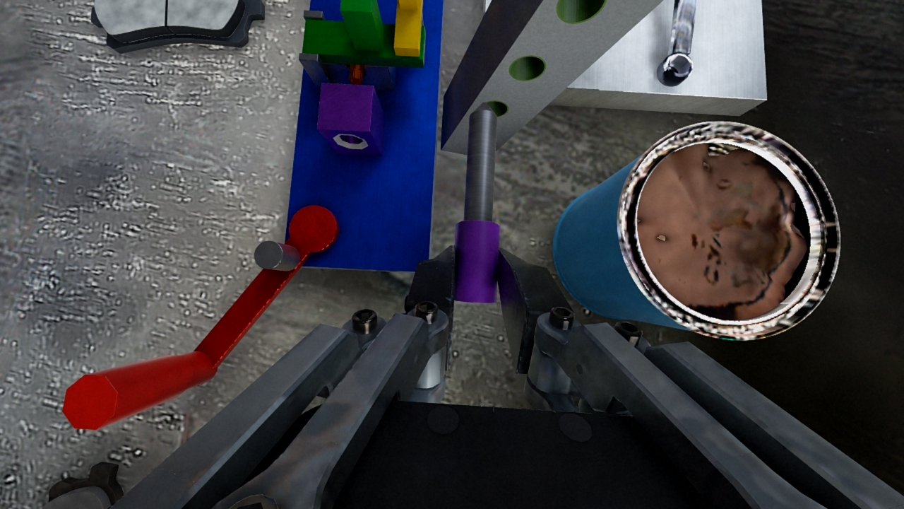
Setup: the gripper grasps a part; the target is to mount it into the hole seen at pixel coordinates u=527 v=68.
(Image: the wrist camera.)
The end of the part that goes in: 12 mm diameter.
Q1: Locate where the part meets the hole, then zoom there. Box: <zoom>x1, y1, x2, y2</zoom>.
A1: <zoom>400, 0, 580, 180</zoom>
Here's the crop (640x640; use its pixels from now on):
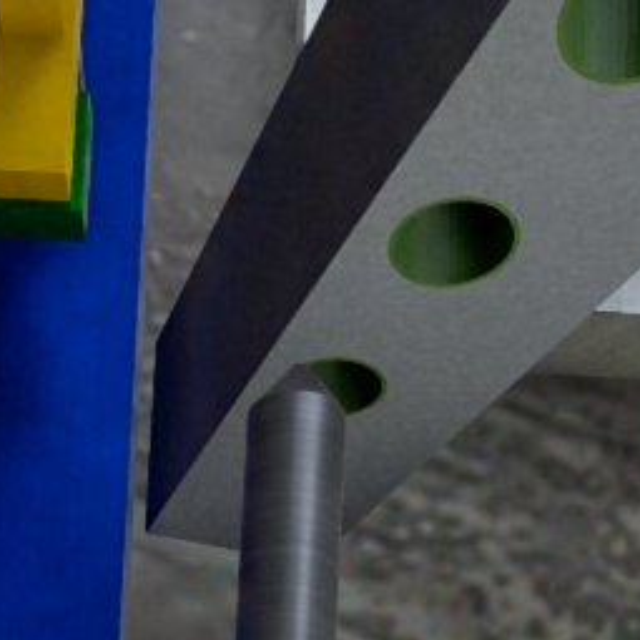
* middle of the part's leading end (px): (299, 367)
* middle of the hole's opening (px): (453, 244)
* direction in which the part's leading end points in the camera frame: [0.06, -0.99, 0.09]
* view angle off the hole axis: 53°
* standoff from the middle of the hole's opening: 17.1 mm
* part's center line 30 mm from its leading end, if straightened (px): (288, 605)
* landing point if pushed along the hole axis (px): (304, 237)

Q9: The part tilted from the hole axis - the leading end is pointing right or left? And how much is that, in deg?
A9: right, 1°

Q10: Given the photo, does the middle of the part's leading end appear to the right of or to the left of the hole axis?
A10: left

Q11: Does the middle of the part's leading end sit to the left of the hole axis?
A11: yes

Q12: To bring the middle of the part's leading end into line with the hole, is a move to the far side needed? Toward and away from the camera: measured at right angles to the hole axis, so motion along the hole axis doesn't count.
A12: yes
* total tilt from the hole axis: 1°
